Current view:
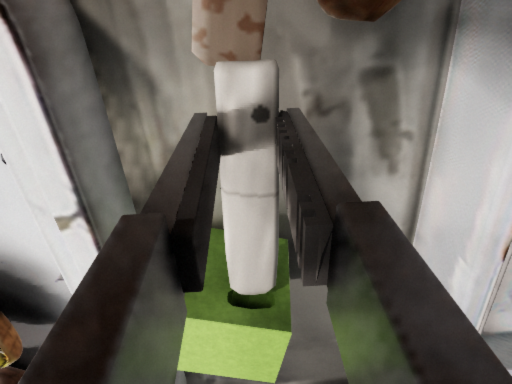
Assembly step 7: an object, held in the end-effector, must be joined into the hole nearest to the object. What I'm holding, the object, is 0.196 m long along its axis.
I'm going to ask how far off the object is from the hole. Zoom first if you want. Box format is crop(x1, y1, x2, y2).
crop(170, 160, 380, 370)
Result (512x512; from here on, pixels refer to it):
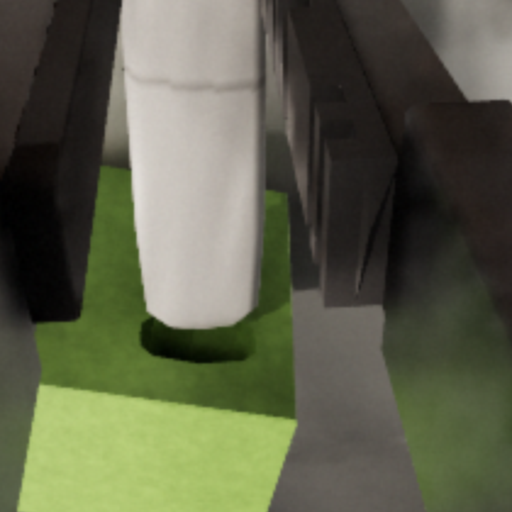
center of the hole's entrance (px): (198,337)
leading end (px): (202,317)
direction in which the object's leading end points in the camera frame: [0.00, 0.78, 0.63]
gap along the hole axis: 3.0 mm
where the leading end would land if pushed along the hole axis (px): (200,328)
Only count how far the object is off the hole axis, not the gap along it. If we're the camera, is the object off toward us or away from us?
away from us
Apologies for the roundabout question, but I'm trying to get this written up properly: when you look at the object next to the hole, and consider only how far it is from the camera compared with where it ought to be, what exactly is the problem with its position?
It's too far from the camera
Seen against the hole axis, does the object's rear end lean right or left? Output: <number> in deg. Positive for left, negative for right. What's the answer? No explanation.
7
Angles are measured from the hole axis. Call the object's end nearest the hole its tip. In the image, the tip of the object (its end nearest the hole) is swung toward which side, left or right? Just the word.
right
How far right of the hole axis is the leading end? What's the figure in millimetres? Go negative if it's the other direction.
0.1
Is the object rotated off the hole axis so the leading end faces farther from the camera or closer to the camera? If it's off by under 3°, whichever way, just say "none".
farther
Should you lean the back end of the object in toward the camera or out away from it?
away
